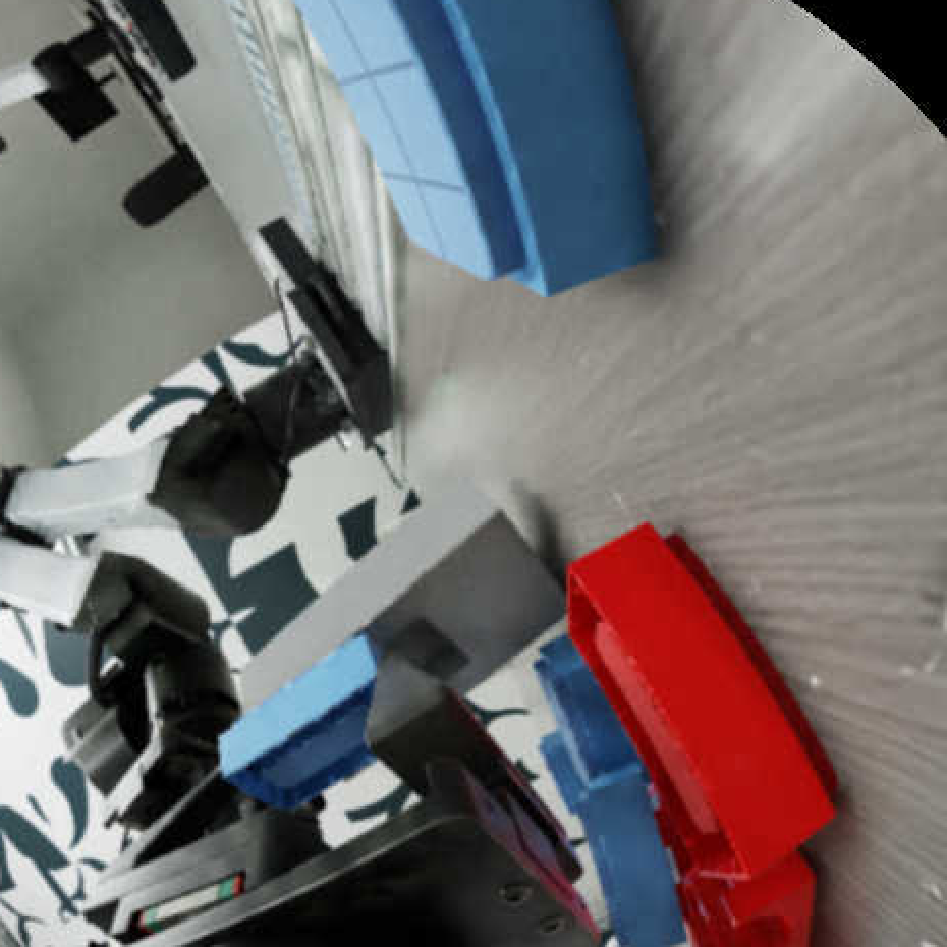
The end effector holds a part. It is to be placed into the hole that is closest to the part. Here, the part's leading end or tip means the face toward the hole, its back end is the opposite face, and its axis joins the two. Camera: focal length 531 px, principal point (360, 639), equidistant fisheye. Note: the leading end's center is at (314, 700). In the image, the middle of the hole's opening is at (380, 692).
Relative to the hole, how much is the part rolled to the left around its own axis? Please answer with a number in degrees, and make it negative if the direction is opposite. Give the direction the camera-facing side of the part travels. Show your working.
Across its leading end, its midline runs from (253, 742) to (381, 654)
Matched to the hole, that would run from (259, 745) to (375, 649)
So it's rolled about 6° to the right
So: -6
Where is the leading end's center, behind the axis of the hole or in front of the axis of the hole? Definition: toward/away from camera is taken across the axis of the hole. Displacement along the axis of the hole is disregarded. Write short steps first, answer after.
Leading end at (314, 700), hole at (380, 692)
Gap along the axis ≈ 6.9 mm
Pushed straight in, it lands at (311, 687)
Its miss has a component of 23.0 px toward the viewer
Scale that way ≈ 1.94 px/mm
Offset = 23.0 / 1.94 = 11.9 mm
So: in front
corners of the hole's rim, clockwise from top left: (288, 723), (420, 613), (472, 660), (347, 756)
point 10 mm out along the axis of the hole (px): (386, 711)
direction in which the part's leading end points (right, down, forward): [-0.21, -0.61, 0.76]
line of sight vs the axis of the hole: 46°
